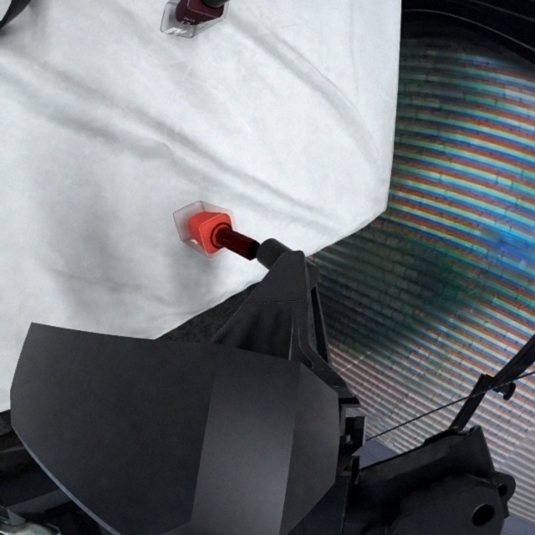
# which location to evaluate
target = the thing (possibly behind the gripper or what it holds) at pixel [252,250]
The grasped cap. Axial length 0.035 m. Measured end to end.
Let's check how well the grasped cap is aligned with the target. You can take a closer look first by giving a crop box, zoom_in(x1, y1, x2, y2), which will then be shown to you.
zoom_in(200, 210, 300, 310)
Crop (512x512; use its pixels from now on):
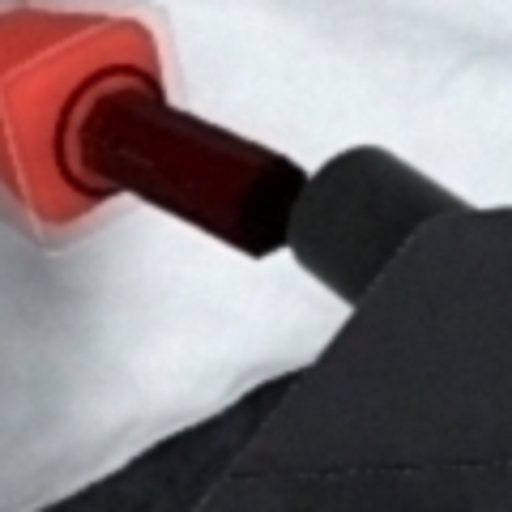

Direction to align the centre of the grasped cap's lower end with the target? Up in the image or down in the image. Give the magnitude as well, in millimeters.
3.4 mm down

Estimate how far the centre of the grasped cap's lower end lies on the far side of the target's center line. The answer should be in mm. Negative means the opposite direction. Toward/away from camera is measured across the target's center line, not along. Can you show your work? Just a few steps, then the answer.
Leading end at (347, 211), target at (270, 207)
Gap along the axis ≈ 6.3 mm
Pushed straight on, it lands at (310, 194)
Its miss has a component of 30.7 px away from the camera
Scale that way ≈ 5.94 px/mm
Offset = 30.7 / 5.94 = 5.2 mm
Final answer: 5.2

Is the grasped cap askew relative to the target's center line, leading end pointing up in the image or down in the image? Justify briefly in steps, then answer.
Leading end at (347, 211)
10 mm back along its center line: (402, 250)
If it were straight, that would be at (410, 239)
The difference has a component of 12.8 px down in the image
At about 9.15 px/mm, that's 12.8 / 9.15 = 1.4 mm
Its rear end leans asin(1.4 / 10) = 8° that way, so its leading end points up in the image
Final answer: up

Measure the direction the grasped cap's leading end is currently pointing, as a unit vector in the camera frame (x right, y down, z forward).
[-0.59, -0.47, 0.65]

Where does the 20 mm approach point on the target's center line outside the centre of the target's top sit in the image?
(394, 267)

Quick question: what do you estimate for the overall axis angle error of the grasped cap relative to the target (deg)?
8
